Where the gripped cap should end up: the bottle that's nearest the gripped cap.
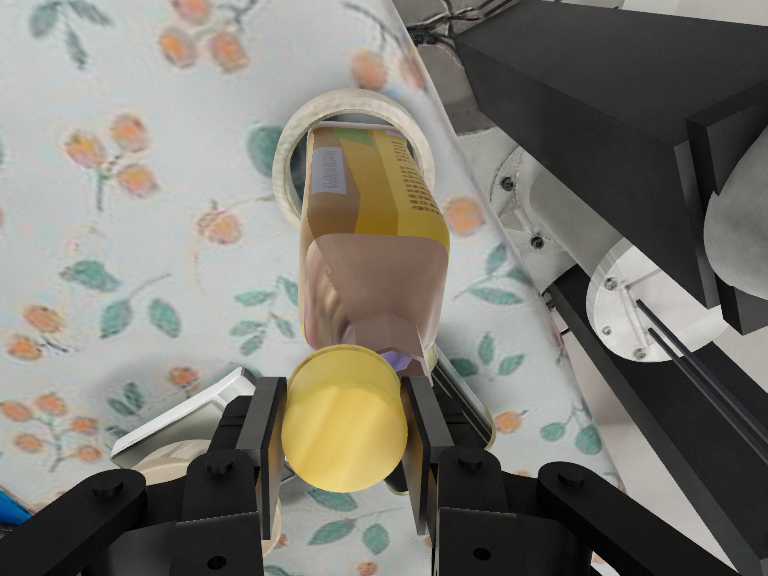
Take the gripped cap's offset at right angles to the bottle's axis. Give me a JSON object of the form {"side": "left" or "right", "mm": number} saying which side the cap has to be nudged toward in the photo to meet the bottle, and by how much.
{"side": "right", "mm": 13}
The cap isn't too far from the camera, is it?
No, it isn't.
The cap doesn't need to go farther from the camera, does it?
Yes, it does.
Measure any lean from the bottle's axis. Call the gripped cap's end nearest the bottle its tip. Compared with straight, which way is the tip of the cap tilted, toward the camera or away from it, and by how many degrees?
Away from the camera, 15°
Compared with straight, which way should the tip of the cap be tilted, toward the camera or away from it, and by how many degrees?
Toward the camera, 15°
